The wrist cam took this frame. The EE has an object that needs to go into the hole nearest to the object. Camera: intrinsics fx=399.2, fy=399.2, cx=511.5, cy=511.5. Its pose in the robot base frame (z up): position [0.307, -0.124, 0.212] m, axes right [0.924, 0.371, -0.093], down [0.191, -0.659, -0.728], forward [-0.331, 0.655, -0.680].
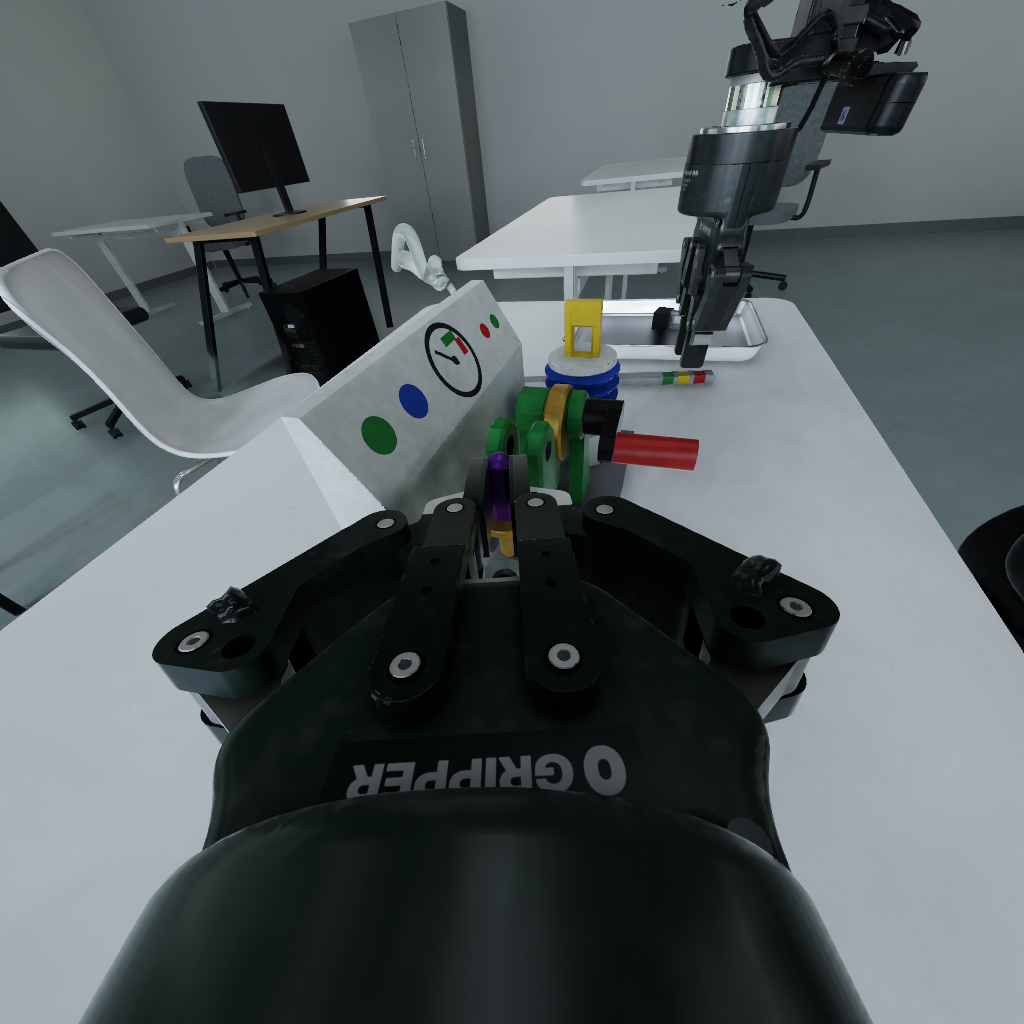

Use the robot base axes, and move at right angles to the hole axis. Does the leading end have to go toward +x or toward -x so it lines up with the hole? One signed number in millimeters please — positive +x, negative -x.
-1
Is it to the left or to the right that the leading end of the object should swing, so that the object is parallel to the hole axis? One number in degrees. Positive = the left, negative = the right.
-1
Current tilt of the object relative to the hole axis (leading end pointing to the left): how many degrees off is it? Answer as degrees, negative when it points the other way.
+1
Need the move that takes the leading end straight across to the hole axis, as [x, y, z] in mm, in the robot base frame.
[-0.8, -7.4, 0.0]
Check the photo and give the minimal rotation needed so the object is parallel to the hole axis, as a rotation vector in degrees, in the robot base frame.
[-1, -2, 0]
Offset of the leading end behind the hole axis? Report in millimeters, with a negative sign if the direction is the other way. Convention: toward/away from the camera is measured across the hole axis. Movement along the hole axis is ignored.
+6
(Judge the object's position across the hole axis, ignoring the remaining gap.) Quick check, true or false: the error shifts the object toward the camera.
False
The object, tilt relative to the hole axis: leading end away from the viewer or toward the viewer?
away
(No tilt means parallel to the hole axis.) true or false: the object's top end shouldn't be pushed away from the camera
false
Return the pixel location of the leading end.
(509, 552)
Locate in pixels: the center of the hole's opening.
(504, 578)
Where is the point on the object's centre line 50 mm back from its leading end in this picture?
(500, 471)
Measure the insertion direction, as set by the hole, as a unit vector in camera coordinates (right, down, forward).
[0.09, 0.73, 0.68]
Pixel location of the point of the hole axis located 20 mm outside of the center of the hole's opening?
(500, 551)
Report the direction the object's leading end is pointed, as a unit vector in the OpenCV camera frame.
[0.07, 0.71, 0.70]
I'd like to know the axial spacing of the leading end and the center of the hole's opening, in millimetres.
11 mm
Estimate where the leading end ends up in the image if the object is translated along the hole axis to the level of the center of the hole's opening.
(511, 567)
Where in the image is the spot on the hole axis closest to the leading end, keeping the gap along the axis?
(502, 564)
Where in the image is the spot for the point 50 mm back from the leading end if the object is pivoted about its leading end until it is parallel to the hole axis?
(497, 469)
